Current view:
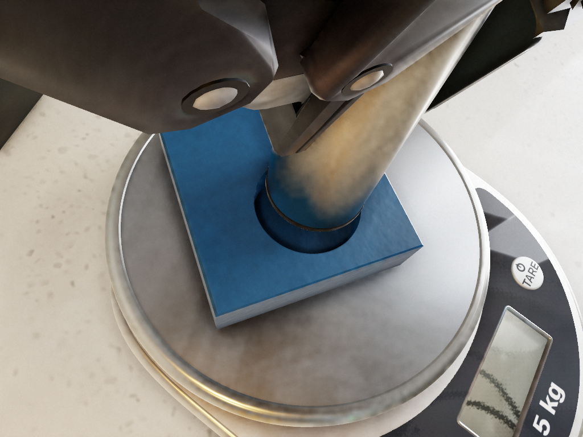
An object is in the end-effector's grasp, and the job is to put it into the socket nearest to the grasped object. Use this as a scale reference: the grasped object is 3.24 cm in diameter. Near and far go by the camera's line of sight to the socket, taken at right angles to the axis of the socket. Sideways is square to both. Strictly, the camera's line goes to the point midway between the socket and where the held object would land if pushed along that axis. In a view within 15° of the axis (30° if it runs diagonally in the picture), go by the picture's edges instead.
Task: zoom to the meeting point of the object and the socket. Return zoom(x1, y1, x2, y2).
zoom(180, 30, 430, 280)
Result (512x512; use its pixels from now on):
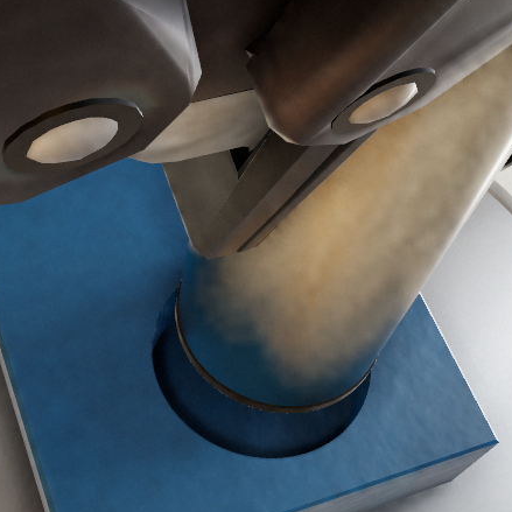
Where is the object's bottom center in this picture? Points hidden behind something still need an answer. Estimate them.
[279, 318]
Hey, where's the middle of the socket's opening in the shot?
[263, 353]
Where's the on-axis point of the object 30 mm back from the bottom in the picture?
[326, 196]
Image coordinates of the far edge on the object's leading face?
[310, 240]
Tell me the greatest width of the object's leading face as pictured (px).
208 px
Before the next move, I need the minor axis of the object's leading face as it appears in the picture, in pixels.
176 px
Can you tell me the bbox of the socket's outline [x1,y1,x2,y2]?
[151, 259, 370, 458]
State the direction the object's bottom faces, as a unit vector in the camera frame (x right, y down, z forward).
[-0.14, 0.42, 0.89]
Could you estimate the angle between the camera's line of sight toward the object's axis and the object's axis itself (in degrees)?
32°
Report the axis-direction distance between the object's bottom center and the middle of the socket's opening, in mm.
2.7 mm
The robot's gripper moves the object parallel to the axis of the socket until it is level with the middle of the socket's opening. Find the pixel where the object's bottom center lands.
[275, 326]
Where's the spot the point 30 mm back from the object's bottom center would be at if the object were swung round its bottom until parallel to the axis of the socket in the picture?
[329, 197]
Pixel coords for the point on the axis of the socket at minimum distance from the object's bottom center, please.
[266, 345]
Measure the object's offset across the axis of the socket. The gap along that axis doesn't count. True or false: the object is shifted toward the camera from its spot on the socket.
False
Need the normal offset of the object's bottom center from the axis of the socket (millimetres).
5.3 mm
